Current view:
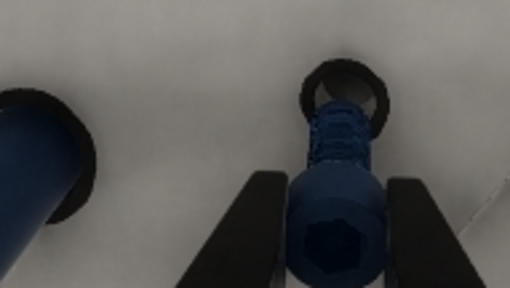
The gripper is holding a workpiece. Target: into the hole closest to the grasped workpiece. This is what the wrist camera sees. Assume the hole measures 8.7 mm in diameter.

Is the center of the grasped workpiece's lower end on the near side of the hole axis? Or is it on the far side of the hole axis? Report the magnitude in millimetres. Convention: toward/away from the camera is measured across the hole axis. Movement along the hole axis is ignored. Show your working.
Leading end at (340, 124), hole at (344, 102)
Gap along the axis ≈ 2.6 mm
Pushed straight in, it lands at (341, 116)
Its miss has a component of 14.0 px to the far side
Scale that way ≈ 6.63 px/mm
Offset = 14.0 / 6.63 = 2.1 mm
Answer: Far side, 2.1 mm
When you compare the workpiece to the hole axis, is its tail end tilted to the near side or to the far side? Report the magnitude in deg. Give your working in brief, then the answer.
If it were straight, the workpiece would be seen about 24° from end-on
It's seen about 29° from end-on
Its tail end leans 29 - 24 = 5° to the far side, so its leading end points to the near side
Answer: Far side, 5 deg
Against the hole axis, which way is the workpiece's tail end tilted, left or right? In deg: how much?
Right, 5 deg
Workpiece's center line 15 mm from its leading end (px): (337, 182)
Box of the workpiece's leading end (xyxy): [311, 97, 369, 150]
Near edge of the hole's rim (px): (351, 74)
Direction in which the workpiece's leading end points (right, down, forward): [0.10, -0.25, 0.96]
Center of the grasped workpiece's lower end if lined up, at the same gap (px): (342, 110)
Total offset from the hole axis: 2.1 mm
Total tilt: 7 deg
